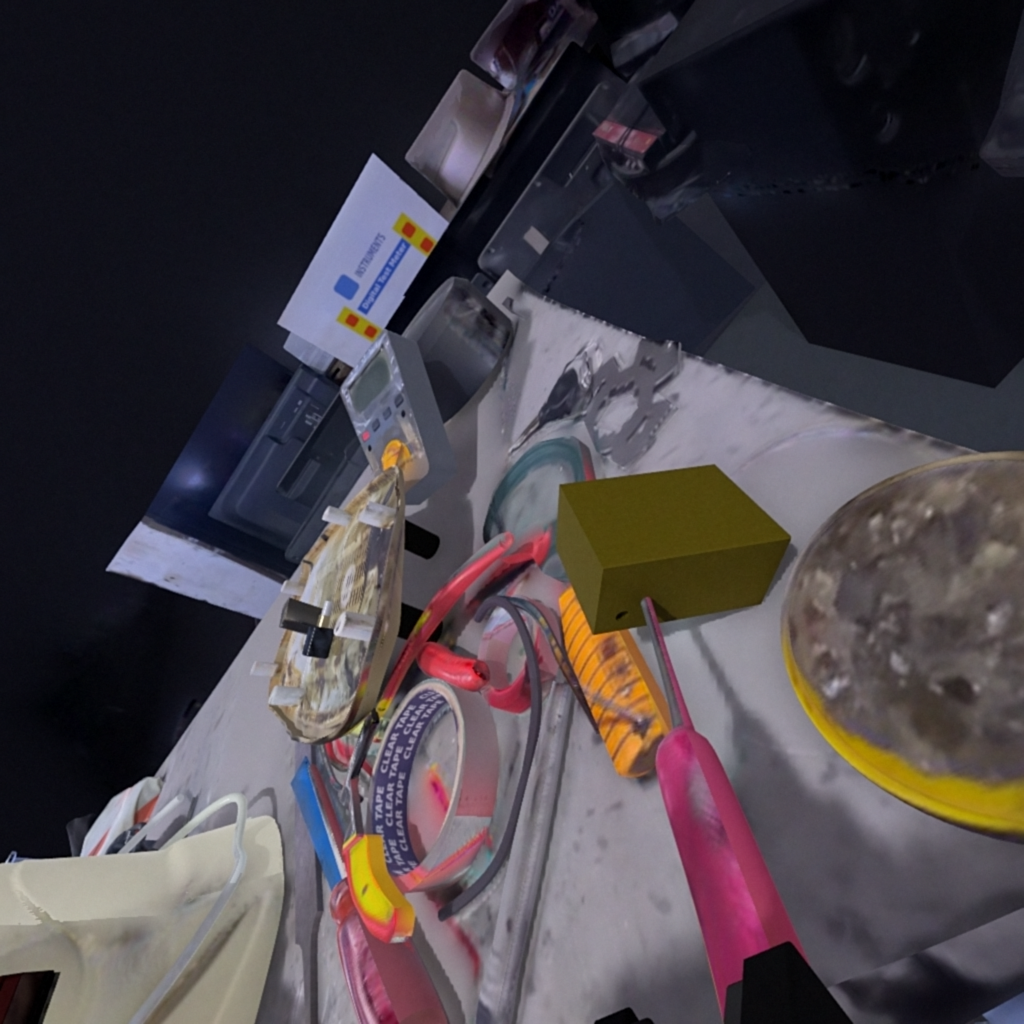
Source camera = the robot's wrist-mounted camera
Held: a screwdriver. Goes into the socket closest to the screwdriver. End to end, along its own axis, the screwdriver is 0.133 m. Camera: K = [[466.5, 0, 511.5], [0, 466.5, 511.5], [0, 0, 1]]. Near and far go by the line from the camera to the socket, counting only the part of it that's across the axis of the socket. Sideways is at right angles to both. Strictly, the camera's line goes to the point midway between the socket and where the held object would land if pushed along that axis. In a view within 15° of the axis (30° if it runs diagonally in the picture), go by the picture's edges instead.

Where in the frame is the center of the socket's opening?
[622, 616]

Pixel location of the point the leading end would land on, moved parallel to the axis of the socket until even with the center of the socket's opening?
[643, 598]

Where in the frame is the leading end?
[645, 601]

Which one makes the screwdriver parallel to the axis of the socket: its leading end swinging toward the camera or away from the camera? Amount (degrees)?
Toward, 19°

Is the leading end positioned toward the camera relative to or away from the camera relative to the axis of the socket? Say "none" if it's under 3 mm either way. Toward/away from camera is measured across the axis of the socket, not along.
Toward

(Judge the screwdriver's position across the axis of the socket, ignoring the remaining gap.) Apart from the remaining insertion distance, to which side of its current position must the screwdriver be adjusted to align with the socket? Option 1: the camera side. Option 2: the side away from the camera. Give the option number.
2

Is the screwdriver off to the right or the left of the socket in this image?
The right

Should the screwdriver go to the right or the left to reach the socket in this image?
The left

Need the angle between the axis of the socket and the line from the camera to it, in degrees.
55°

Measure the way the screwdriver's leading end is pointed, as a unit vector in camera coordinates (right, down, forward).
[0.06, -0.40, 0.91]

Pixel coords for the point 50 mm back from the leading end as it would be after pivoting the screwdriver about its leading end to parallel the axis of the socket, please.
[727, 742]

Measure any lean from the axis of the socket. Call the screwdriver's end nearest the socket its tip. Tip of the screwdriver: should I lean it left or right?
Left.
